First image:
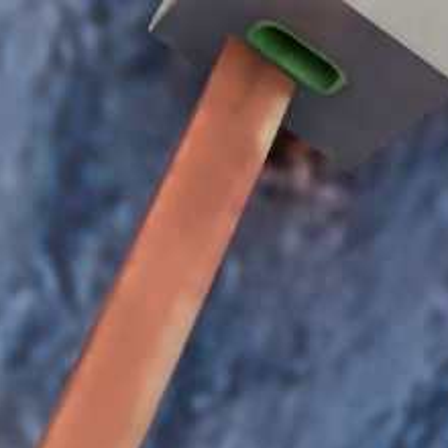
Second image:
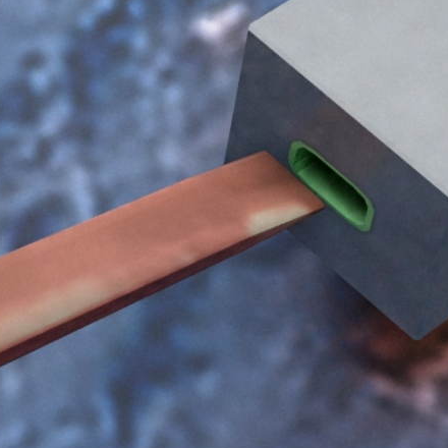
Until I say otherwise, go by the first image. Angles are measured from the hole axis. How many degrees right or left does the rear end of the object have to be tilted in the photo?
3° left.
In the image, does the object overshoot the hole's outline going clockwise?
Yes.
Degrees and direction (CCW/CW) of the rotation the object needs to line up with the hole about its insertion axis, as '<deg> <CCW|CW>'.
2 CCW
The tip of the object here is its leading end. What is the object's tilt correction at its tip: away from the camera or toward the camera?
The tip needs 14° toward the camera.
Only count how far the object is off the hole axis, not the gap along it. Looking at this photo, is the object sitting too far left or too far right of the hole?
It's sitting too far left.
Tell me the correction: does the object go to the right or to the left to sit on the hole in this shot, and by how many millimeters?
To the right, 3.5 millimeters
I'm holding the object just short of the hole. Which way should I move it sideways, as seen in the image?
Right.
